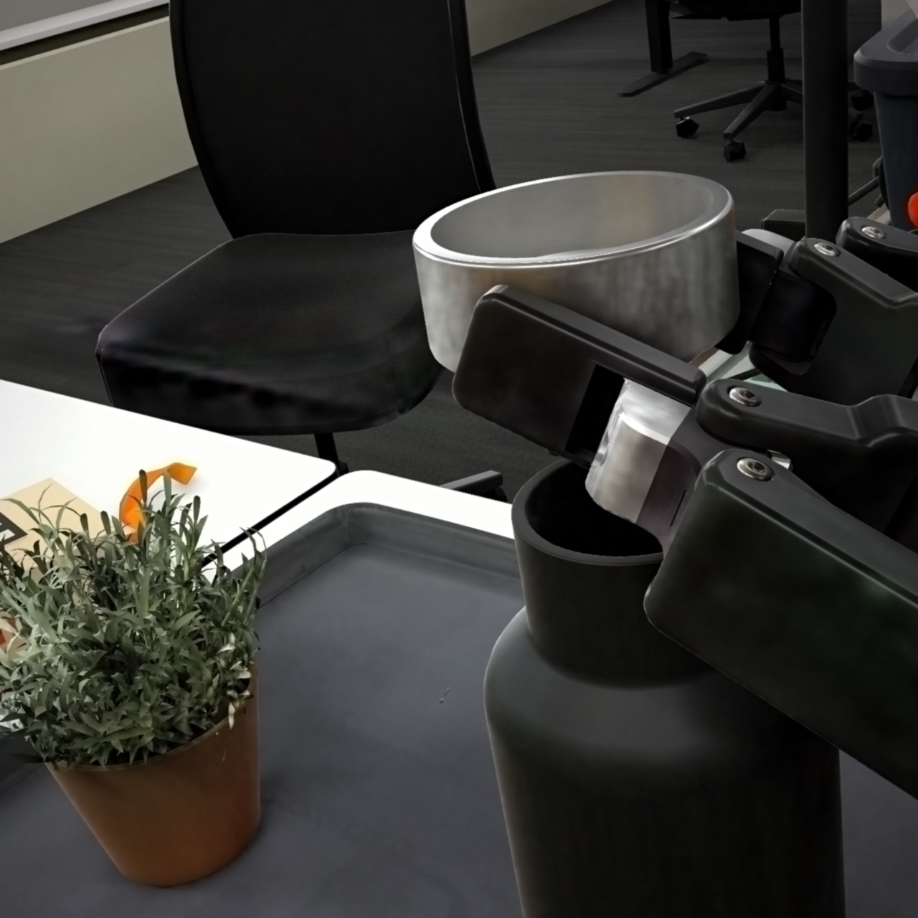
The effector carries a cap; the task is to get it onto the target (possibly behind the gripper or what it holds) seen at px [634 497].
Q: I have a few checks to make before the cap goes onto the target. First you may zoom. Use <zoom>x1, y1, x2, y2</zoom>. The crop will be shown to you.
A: <zoom>340, 160, 900, 720</zoom>
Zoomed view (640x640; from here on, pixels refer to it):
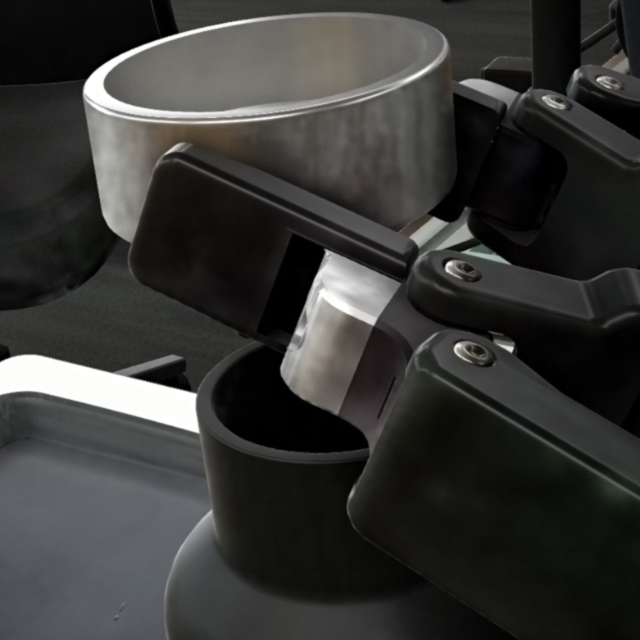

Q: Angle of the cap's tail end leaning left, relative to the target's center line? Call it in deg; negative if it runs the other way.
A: -1

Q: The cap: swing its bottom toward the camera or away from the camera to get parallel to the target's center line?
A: Away

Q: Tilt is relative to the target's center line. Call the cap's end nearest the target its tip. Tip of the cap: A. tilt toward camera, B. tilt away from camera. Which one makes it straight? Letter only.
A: B

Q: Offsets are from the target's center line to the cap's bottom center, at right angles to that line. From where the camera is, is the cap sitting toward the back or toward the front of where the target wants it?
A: back

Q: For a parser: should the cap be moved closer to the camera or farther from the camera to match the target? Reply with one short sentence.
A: It should be moved closer to the camera.

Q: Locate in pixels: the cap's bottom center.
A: (277, 193)

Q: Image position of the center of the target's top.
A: (336, 385)

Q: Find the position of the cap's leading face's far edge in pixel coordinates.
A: (273, 138)

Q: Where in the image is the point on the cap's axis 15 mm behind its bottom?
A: (267, 103)

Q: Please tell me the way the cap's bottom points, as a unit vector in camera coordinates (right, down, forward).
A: [0.15, 0.90, 0.42]

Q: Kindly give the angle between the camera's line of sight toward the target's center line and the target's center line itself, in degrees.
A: 61 deg

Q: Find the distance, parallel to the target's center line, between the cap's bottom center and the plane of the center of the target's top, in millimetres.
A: 35.4 mm

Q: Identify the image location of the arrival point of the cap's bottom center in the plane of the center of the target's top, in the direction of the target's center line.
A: (301, 386)

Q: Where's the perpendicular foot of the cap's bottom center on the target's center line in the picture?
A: (315, 191)

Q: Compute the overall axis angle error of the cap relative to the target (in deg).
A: 2 deg
